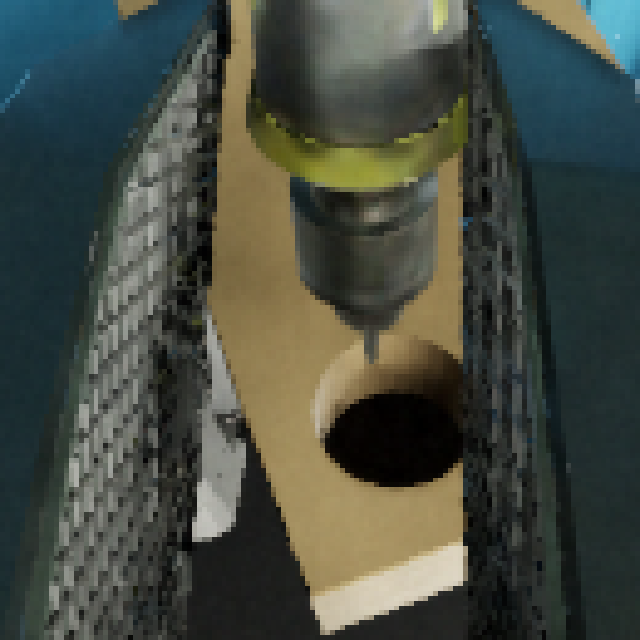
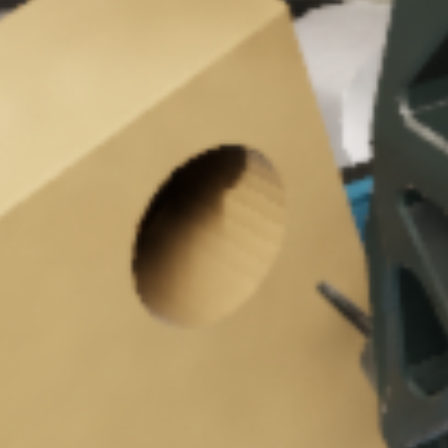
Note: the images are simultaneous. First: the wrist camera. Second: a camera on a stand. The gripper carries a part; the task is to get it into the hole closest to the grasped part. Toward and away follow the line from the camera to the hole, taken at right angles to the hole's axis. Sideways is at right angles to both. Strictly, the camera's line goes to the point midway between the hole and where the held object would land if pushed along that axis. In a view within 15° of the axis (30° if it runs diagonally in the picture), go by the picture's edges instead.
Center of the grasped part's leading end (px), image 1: (372, 360)
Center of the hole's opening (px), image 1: (396, 409)
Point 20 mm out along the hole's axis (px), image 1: (400, 318)
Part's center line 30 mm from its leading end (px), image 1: (359, 80)
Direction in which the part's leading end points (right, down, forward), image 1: [-0.01, 0.77, 0.64]
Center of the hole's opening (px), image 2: (211, 237)
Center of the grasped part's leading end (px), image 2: (319, 285)
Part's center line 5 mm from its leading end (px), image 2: (364, 323)
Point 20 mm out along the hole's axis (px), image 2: (387, 339)
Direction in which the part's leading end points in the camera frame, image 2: [-0.62, -0.48, 0.62]
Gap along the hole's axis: 10.4 mm
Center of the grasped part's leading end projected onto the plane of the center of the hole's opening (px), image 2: (233, 235)
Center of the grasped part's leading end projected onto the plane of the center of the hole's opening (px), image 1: (372, 404)

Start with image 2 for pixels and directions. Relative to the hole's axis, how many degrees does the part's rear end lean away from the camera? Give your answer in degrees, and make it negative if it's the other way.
9.4

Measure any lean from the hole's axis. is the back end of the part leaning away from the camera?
yes

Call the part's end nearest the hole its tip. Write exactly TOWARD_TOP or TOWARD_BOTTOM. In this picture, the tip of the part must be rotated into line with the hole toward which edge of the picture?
TOWARD_BOTTOM

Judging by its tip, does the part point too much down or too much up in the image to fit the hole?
up

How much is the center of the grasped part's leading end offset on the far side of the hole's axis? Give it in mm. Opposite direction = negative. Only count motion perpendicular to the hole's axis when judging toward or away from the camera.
2.0

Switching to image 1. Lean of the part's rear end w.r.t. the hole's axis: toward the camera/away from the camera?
Away

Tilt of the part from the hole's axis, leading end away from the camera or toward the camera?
Toward
